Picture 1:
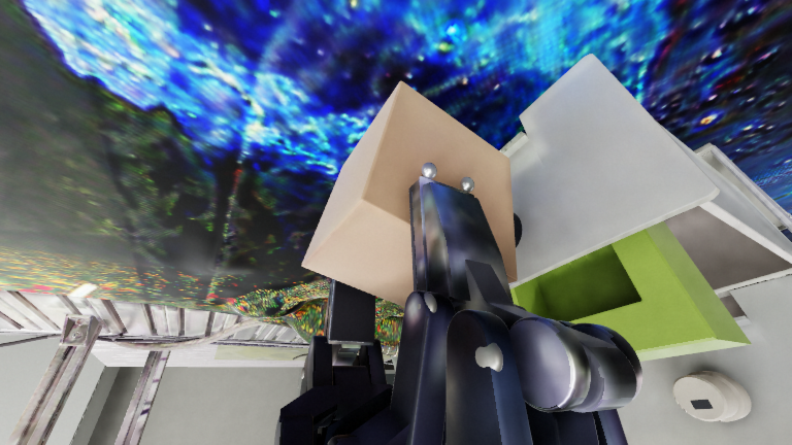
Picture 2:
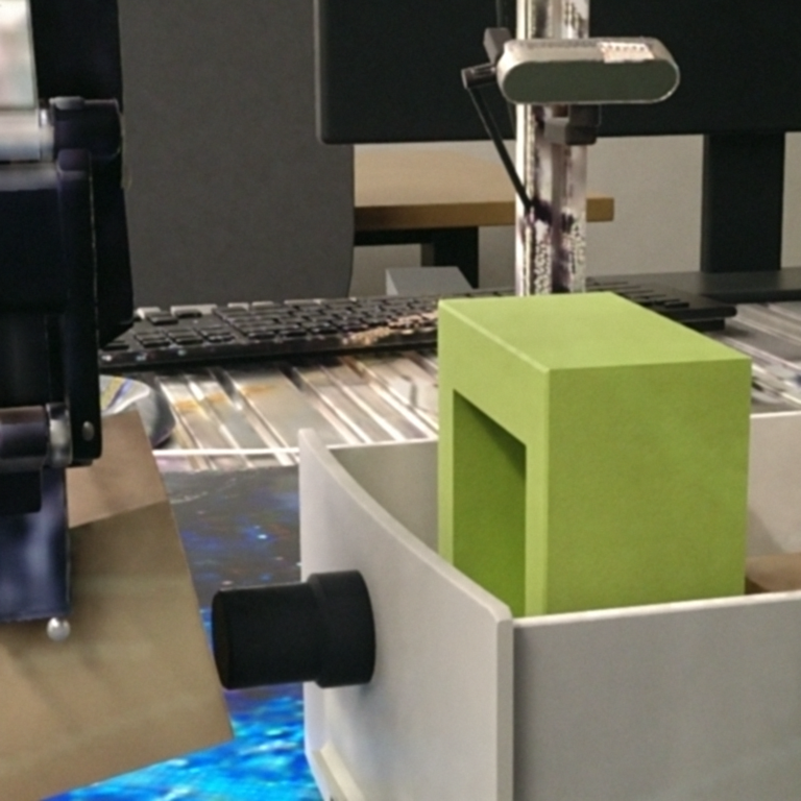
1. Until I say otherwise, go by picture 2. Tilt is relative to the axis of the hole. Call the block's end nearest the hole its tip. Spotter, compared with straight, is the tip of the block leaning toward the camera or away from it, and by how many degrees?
Toward the camera, 5°

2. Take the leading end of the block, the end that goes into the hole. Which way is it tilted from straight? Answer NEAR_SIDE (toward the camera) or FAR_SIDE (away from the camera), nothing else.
NEAR_SIDE

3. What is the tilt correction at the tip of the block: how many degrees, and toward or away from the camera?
5° away from the camera

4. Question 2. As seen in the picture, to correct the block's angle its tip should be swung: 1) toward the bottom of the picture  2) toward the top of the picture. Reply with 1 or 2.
1

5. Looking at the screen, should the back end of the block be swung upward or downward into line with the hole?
upward
